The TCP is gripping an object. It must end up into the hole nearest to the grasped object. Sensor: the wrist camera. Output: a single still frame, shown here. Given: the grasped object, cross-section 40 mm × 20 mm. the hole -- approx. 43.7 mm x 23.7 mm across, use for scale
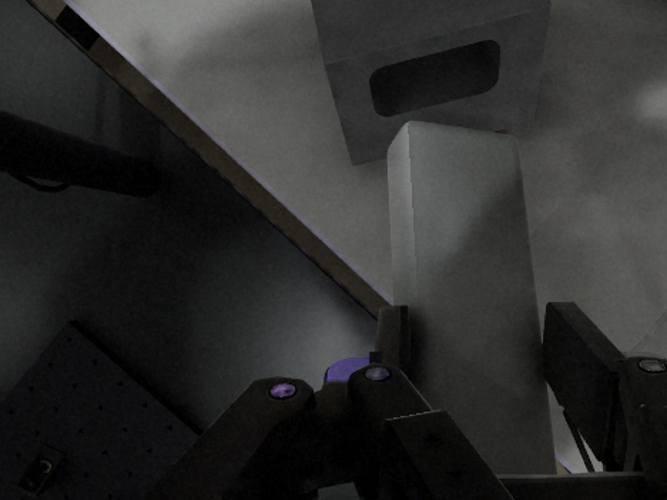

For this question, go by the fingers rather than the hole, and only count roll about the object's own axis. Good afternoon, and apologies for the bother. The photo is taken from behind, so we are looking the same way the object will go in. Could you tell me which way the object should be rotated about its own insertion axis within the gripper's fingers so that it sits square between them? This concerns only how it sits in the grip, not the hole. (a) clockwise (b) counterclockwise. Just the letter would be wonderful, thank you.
b
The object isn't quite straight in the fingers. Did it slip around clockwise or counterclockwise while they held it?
It slipped around clockwise, 18 degrees.
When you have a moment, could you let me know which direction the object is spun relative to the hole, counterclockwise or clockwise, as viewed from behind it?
Clockwise
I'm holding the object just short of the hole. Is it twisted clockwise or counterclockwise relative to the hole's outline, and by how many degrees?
Clockwise, 25 degrees.
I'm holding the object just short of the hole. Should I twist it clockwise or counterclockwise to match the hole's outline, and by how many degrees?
Counterclockwise, 25 degrees.
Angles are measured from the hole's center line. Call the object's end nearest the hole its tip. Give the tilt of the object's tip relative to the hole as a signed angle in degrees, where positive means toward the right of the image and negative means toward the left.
+10°
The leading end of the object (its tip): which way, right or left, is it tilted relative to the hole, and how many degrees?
Right, 10°
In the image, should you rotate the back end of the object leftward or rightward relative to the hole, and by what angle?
Rightward, 10°
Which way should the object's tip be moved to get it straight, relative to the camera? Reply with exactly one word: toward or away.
away
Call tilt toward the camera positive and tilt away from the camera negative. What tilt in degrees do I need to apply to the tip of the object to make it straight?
-5°
